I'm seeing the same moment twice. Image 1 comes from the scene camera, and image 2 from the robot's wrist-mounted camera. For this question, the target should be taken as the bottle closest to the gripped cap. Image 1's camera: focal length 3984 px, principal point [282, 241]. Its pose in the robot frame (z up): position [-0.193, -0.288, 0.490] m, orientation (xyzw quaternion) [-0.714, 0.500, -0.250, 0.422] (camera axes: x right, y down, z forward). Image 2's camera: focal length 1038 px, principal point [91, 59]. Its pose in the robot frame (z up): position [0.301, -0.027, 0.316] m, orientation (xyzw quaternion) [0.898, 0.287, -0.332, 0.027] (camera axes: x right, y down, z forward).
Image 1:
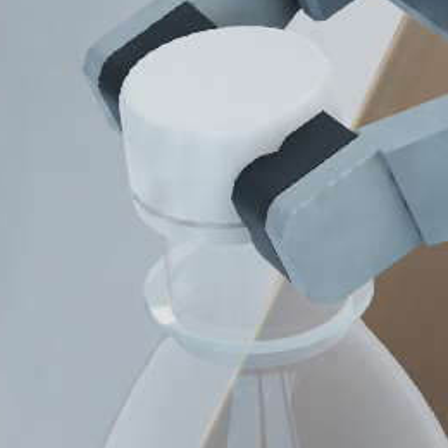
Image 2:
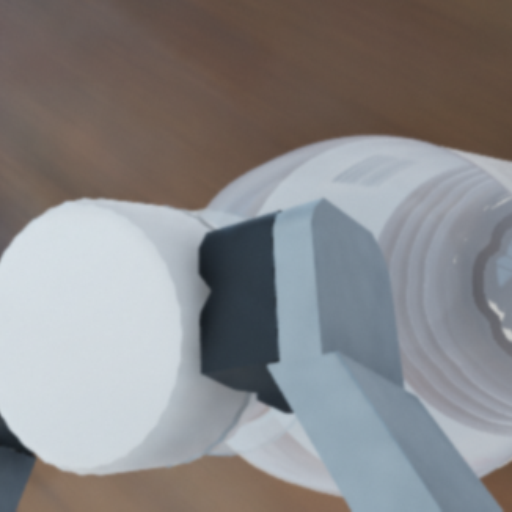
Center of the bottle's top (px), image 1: [258, 279]
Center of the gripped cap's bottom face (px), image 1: [241, 187]
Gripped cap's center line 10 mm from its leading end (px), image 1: [232, 126]
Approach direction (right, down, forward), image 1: [0.07, 0.85, 0.52]
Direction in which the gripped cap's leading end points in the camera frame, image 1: [0.12, 0.84, 0.53]
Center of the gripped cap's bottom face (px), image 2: [163, 332]
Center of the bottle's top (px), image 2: [206, 329]
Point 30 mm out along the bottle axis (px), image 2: [70, 345]
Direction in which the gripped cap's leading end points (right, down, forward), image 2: [0.61, 0.20, 0.77]
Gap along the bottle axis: 14.3 mm
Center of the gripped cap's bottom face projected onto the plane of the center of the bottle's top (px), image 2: [221, 325]
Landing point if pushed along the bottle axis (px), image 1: [248, 272]
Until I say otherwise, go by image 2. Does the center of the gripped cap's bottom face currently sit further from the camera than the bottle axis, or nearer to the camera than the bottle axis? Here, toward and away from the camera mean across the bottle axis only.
Nearer
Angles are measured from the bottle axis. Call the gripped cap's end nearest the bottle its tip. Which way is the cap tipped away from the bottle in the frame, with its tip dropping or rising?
dropping
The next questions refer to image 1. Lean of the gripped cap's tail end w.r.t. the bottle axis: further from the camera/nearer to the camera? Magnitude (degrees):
1° nearer
